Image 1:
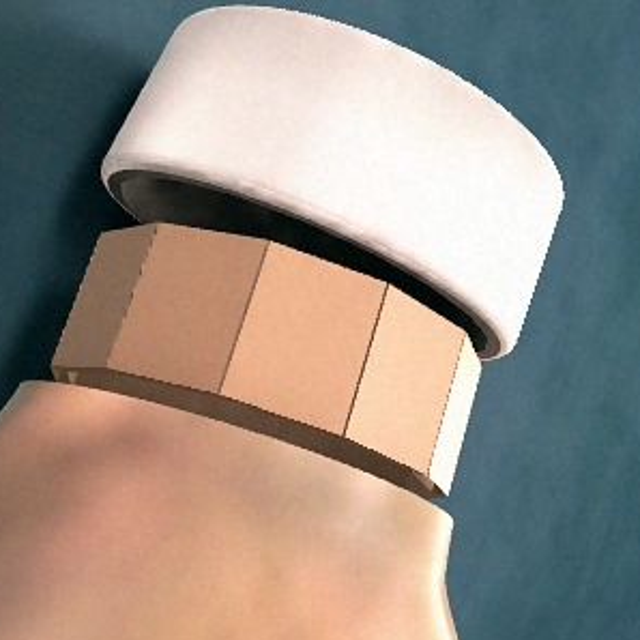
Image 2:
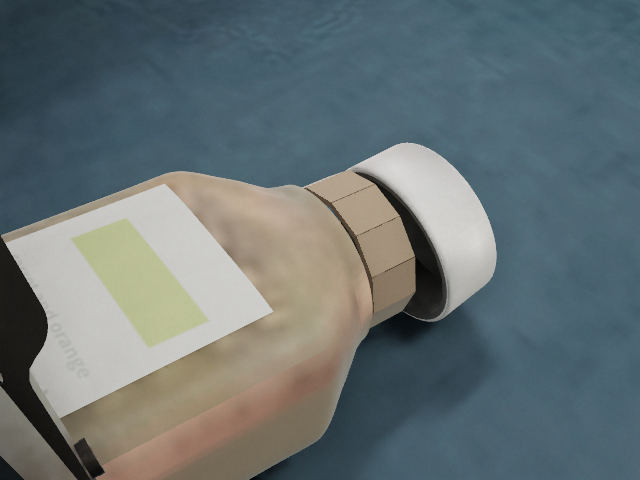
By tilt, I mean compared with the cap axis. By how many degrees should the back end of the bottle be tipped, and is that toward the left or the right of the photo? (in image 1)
6°, toward the left.
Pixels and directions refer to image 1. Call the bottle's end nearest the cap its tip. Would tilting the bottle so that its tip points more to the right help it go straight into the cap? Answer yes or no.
yes
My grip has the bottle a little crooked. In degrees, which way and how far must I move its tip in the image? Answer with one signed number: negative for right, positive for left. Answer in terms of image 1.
-6°
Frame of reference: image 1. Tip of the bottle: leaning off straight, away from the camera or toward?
Away
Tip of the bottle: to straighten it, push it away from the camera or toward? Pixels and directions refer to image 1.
Toward
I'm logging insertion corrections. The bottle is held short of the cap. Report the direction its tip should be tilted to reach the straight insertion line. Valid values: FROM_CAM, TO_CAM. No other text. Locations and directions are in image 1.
TO_CAM
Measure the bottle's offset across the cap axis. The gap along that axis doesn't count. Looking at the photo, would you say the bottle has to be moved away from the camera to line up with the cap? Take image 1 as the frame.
Yes
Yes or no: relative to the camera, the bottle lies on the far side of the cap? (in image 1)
No
